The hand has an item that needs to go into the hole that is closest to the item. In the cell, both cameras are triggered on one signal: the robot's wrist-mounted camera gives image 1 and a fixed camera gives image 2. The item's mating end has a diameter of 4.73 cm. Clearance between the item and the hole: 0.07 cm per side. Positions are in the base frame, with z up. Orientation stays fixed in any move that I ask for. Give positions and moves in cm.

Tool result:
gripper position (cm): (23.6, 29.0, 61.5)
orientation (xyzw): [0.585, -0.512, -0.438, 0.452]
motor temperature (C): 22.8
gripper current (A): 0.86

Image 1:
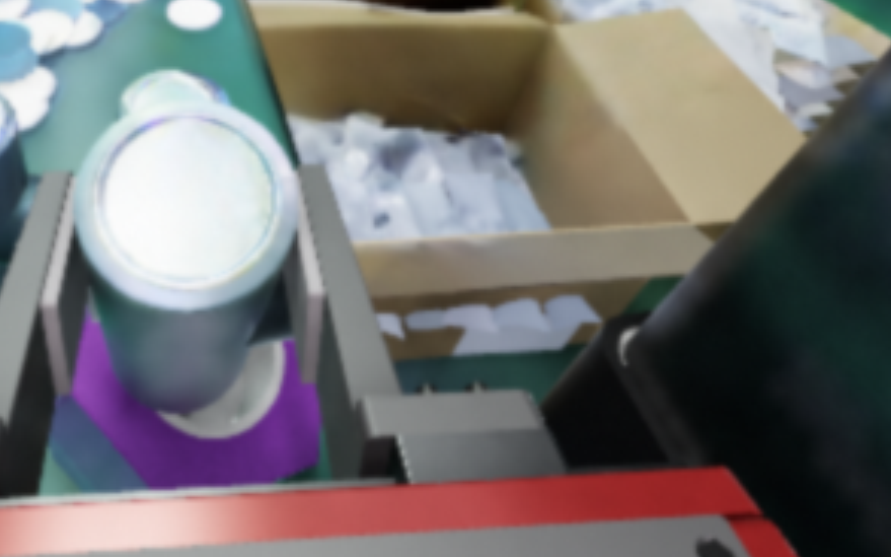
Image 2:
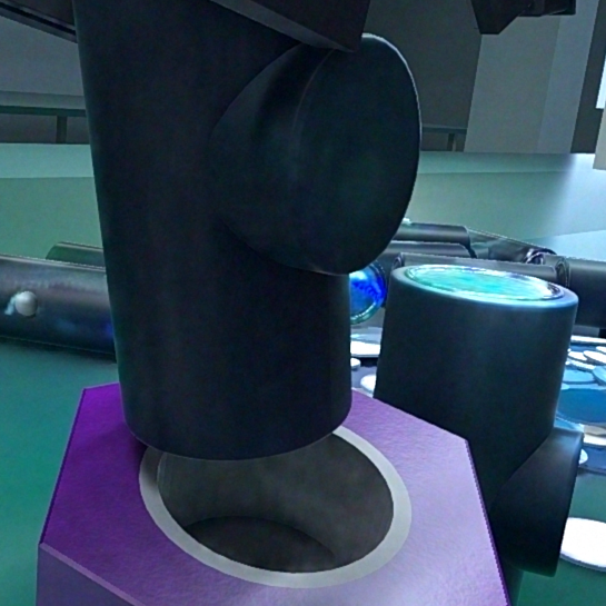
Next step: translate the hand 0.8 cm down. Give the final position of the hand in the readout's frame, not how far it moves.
(23.6, 29.0, 60.7)
